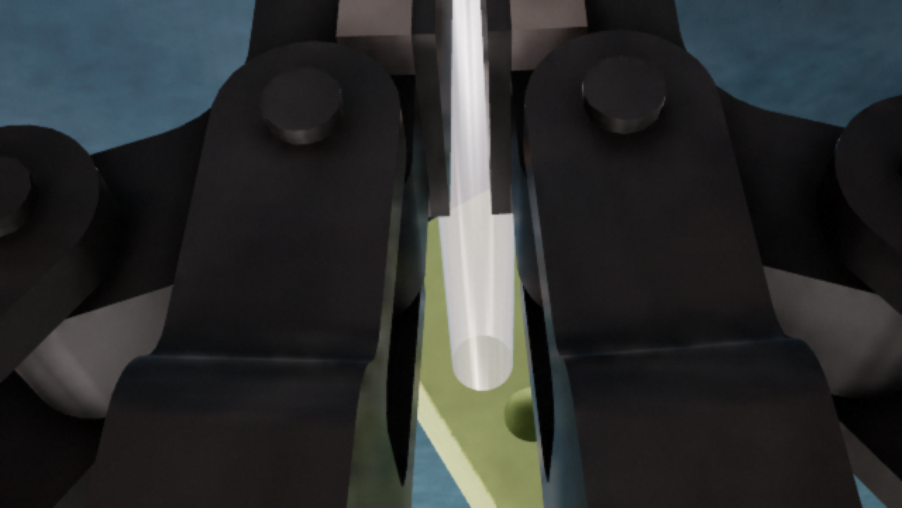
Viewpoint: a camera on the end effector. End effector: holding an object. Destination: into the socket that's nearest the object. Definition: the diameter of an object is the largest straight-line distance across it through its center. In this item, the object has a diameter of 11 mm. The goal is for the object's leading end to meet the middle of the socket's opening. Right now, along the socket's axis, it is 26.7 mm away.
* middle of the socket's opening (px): (533, 414)
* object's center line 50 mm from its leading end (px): (476, 209)
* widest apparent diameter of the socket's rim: 59 px
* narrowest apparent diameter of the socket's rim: 54 px
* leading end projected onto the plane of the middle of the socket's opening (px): (492, 420)
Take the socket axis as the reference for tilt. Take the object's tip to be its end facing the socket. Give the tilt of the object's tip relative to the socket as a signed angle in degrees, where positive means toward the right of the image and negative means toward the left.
-3°
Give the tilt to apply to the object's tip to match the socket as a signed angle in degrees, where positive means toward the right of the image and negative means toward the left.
+3°
